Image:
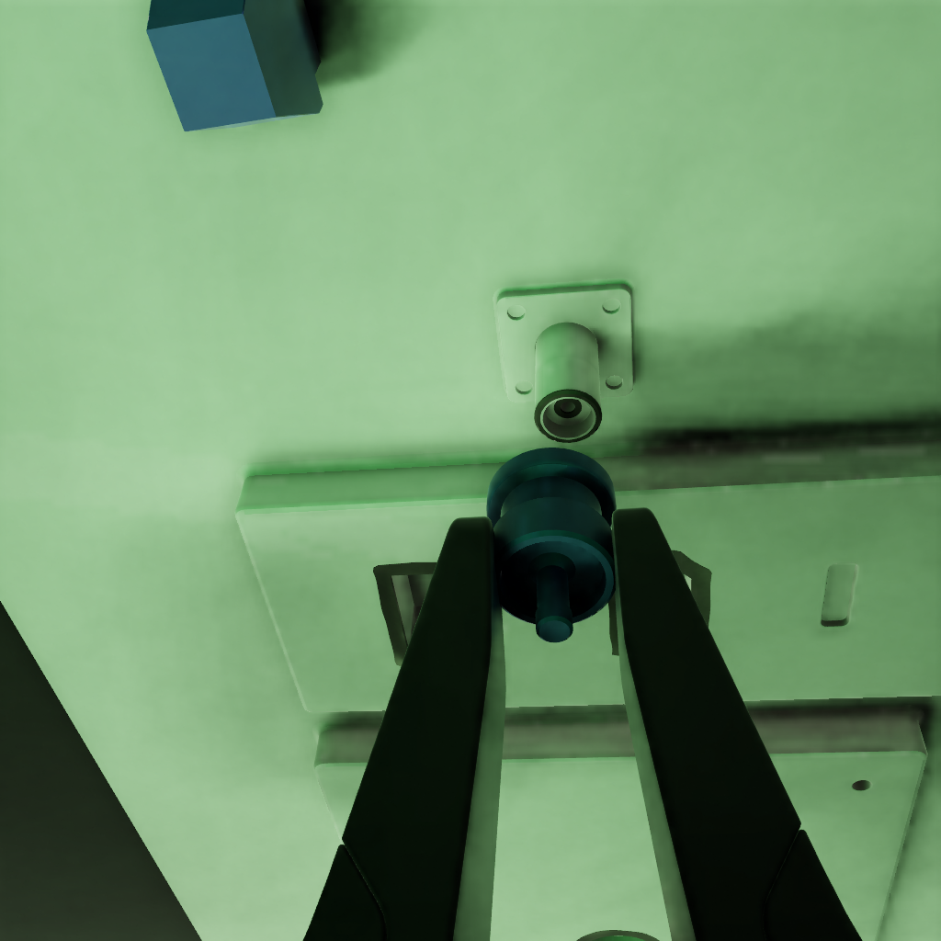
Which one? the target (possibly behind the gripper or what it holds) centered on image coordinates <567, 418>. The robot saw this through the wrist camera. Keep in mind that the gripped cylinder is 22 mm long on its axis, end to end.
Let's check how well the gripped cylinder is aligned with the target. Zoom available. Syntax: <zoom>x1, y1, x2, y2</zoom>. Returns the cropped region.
<zoom>270, 350, 680, 760</zoom>
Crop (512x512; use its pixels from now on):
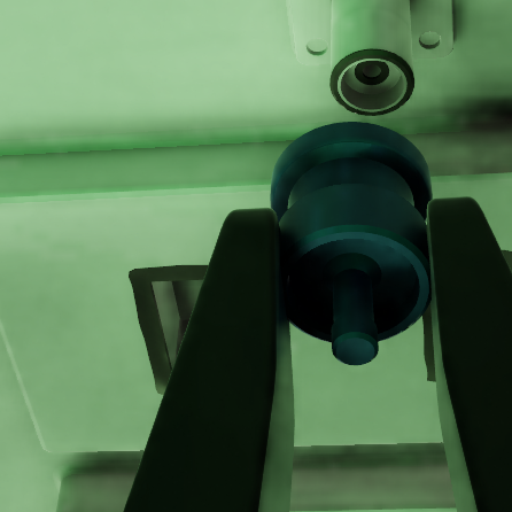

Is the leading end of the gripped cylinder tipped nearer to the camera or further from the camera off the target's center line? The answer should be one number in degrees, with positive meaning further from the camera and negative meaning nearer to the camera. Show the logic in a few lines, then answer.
Leading end at (350, 182)
20 mm back along its center line: (353, 331)
If it were straight, that would be at (351, 349)
The difference has a component of 16.4 px nearer to the camera
At about 8.05 px/mm, that's 16.4 / 8.05 = 2.0 mm
Its tail end leans asin(2.0 / 20) = 6° that way, so its leading end points further from the camera
Answer: 6

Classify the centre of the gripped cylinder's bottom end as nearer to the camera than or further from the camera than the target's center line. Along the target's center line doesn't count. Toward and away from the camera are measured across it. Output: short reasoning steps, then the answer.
Leading end at (350, 182), target at (371, 85)
Gap along the axis ≈ 13.1 mm
Pushed straight on, it lands at (350, 92)
Its miss has a component of 6.8 px further from the camera
Scale that way ≈ 7.8 px/mm
Offset = 6.8 / 7.8 = 0.9 mm
Answer: Further

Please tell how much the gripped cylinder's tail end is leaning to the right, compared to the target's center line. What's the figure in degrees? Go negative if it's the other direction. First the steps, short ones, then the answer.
Leading end at (350, 182)
20 mm back along its center line: (353, 331)
If it were straight, that would be at (351, 349)
The difference has a component of 2.9 px to the right
At about 12.32 px/mm, that's 2.9 / 12.32 = 0.2 mm
Its tail end leans asin(0.2 / 20) = 1° that way, so its leading end points to the left
Answer: 1

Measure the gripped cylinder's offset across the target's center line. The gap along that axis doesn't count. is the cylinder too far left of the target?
yes

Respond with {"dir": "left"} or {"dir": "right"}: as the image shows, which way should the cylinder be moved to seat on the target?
{"dir": "right"}
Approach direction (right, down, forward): [0.05, -0.66, 0.75]
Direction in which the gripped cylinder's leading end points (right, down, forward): [0.05, -0.59, 0.81]
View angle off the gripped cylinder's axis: 37 degrees
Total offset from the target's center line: 2.3 mm
